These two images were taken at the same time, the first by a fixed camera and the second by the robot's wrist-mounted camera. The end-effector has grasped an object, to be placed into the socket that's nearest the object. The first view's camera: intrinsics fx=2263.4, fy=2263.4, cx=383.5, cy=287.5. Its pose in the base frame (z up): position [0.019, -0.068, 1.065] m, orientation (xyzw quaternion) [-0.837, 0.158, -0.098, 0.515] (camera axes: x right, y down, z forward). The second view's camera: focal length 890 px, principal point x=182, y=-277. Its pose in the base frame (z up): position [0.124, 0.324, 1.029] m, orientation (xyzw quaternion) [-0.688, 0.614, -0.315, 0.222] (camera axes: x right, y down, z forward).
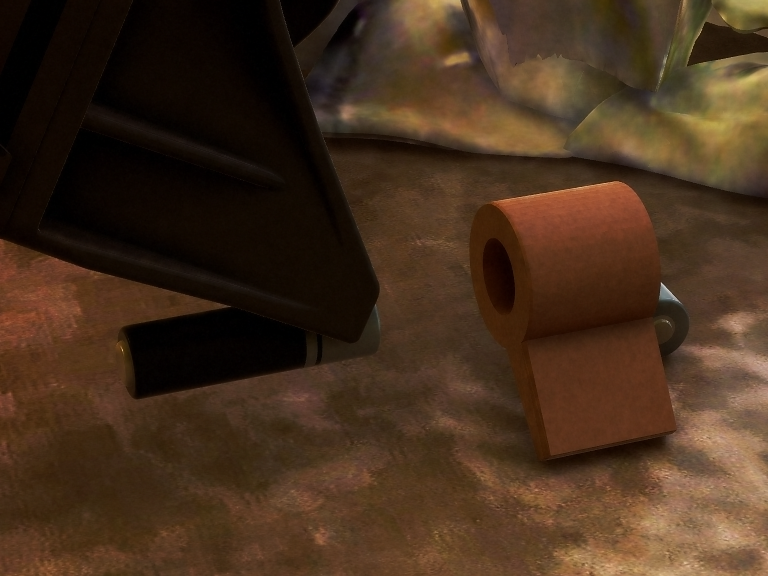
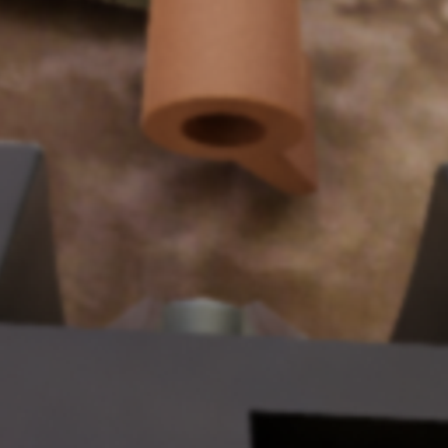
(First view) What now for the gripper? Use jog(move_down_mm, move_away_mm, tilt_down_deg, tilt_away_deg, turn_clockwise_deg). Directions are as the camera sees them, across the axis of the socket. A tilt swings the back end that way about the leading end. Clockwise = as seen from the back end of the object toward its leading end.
jog(-3.6, -4.2, 0, -1, 0)
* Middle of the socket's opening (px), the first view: x=498, y=276
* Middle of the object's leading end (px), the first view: x=374, y=317
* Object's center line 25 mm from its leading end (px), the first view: x=251, y=340
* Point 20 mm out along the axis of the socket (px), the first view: x=403, y=293
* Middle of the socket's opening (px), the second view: x=223, y=130
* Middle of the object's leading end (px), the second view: x=203, y=302
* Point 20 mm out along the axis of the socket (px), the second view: x=221, y=257
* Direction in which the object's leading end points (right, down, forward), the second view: [0.06, -0.71, 0.70]
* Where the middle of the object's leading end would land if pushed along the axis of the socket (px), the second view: x=207, y=140
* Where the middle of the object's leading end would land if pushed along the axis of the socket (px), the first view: x=493, y=296
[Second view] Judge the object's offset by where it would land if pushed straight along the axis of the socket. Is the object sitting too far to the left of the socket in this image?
Yes
